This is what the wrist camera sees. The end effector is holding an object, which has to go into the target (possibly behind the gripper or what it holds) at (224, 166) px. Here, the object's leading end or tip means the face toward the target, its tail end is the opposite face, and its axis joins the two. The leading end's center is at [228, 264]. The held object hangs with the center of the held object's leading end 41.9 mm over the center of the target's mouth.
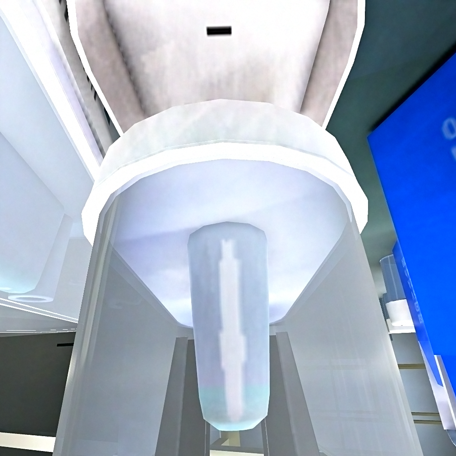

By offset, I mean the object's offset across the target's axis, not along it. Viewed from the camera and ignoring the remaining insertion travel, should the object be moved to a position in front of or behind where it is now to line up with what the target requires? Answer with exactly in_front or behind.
in_front
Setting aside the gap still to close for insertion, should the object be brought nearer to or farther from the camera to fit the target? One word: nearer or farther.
nearer
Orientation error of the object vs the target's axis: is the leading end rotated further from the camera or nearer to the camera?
further
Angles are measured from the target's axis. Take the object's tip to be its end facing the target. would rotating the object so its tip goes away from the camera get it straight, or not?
no
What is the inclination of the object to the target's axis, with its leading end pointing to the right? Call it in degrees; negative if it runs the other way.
-0.6
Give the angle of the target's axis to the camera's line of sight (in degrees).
53.2°
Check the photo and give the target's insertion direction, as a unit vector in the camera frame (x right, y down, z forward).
[-0.04, -0.92, 0.40]
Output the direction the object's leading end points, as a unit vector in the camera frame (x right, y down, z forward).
[-0.05, -0.86, 0.50]
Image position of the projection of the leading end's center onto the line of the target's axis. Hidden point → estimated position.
[227, 249]
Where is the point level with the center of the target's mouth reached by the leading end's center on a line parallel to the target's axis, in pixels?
[226, 190]
